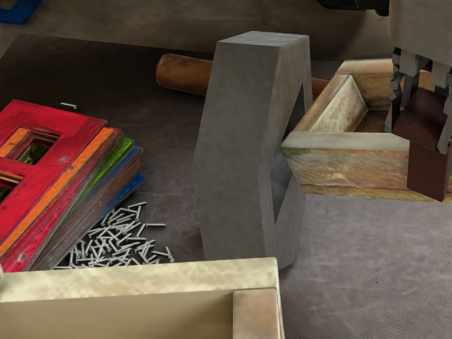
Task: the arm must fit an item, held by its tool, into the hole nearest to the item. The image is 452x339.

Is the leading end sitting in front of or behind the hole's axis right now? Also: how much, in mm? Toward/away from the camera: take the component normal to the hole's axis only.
Unclear from this view: probably between 3 mm behind and 16 mm behind. I'd look again from closer, or from another side.
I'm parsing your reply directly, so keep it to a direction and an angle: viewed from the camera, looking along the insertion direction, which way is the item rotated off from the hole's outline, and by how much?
counterclockwise 2°
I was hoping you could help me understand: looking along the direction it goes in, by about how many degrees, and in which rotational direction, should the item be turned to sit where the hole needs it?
2° clockwise
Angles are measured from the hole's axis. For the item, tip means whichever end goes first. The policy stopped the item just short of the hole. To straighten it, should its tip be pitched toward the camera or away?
Its tip should be pitched toward the camera.
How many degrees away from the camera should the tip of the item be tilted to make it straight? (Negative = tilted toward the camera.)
-27°
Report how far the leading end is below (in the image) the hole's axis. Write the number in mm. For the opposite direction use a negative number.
-18
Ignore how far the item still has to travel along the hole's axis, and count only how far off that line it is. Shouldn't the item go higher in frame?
No
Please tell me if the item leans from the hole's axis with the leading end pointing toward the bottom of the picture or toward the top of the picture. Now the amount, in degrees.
down, 3 deg
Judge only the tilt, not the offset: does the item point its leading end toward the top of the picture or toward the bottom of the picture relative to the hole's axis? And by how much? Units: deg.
down, 3 deg
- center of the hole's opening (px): [289, 152]
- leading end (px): [324, 125]
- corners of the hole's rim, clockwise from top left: [302, 81], [306, 132], [274, 226], [269, 174]
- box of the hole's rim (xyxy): [269, 81, 306, 226]
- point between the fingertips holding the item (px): [436, 172]
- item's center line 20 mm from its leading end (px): [351, 125]
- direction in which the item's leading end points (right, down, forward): [-0.74, -0.04, 0.67]
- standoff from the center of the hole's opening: 19 mm
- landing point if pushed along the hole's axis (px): [294, 122]
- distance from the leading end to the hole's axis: 19 mm
